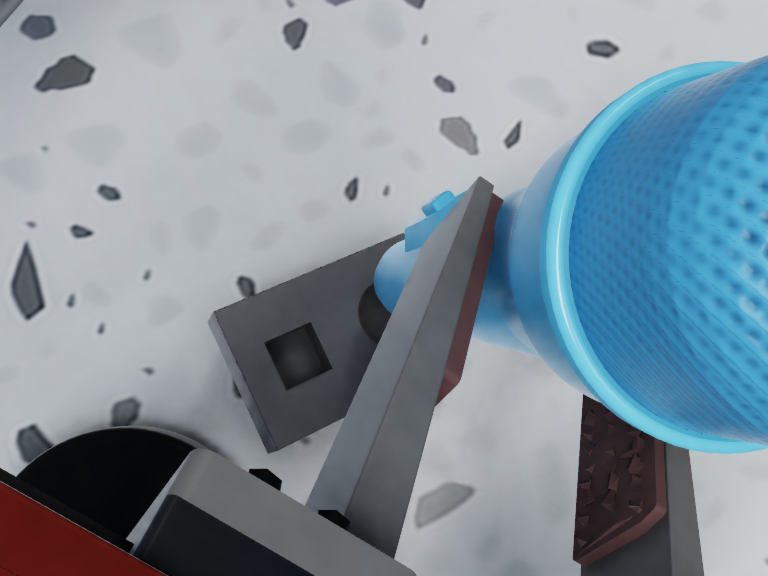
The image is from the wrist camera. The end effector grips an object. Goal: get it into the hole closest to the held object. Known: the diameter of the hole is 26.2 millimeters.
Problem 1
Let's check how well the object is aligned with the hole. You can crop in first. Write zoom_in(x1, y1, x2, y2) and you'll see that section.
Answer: zoom_in(280, 170, 520, 410)
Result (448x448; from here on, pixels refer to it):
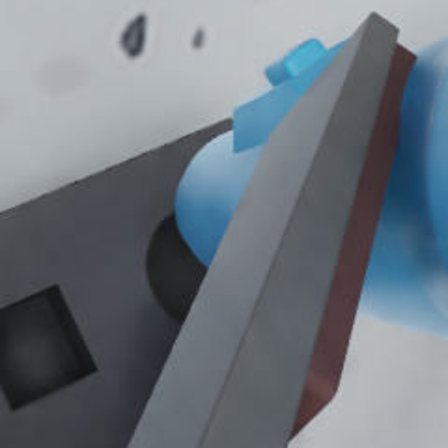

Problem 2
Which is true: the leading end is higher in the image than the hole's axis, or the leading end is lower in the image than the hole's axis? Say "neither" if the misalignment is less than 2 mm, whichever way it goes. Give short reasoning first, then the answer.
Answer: Leading end at (229, 207), hole at (209, 267)
Gap along the axis ≈ 4.6 mm
Pushed straight in, it lands at (222, 213)
Its miss has a component of 54.7 px toward the top of the picture
Scale that way ≈ 4.87 px/mm
Offset = 54.7 / 4.87 = 11.2 mm
Answer: higher

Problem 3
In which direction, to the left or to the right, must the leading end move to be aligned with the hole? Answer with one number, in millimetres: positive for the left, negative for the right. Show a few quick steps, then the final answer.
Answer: Leading end at (229, 207), hole at (209, 267)
Gap along the axis ≈ 4.6 mm
Pushed straight in, it lands at (222, 213)
Its miss has a component of 13.2 px to the right
Scale that way ≈ 4.77 px/mm
Offset = 13.2 / 4.77 = 2.8 mm
Answer: 2.8

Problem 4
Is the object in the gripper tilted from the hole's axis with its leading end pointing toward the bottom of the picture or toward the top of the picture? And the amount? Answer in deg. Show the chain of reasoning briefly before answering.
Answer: Leading end at (229, 207)
50 mm back along its center line: (293, 201)
If it were straight, that would be at (325, 135)
The difference has a component of 66.4 px toward the bottom of the picture
At about 5.74 px/mm, that's 66.4 / 5.74 = 11.6 mm
Its tail end leans asin(11.6 / 50) = 13° that way, so its leading end points toward the top of the picture
Answer: up, 13°

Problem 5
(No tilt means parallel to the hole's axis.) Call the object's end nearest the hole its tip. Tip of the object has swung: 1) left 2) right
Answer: 2

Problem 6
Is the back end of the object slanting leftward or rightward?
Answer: It slants leftward.

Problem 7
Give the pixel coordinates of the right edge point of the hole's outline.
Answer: (271, 271)

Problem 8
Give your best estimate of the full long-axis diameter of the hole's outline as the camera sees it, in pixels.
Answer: 132 px

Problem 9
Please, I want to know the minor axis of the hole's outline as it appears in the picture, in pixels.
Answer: 121 px

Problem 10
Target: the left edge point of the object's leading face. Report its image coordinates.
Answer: (173, 203)

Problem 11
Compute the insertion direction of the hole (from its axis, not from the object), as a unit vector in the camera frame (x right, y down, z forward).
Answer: [-0.30, 0.24, 0.92]
